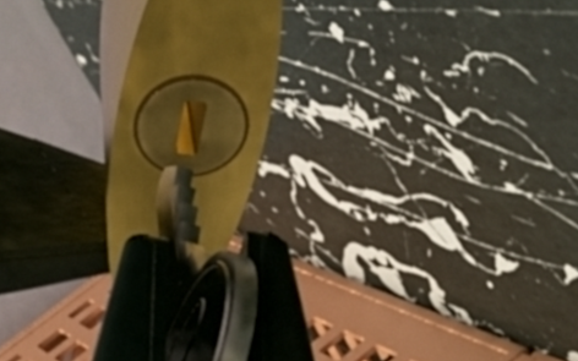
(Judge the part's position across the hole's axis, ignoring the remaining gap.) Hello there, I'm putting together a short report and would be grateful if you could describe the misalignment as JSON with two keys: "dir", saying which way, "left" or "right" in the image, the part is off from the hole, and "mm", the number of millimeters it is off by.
{"dir": "left", "mm": 3}

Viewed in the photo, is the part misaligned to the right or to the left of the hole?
Left

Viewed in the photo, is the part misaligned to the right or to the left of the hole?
Left

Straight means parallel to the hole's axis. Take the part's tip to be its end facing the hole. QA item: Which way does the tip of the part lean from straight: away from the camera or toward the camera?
The tip leans 3° away from the camera.

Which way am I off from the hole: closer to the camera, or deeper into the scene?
Closer to the camera.

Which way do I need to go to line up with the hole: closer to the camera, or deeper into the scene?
Deeper into the scene.

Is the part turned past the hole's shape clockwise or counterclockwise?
clockwise
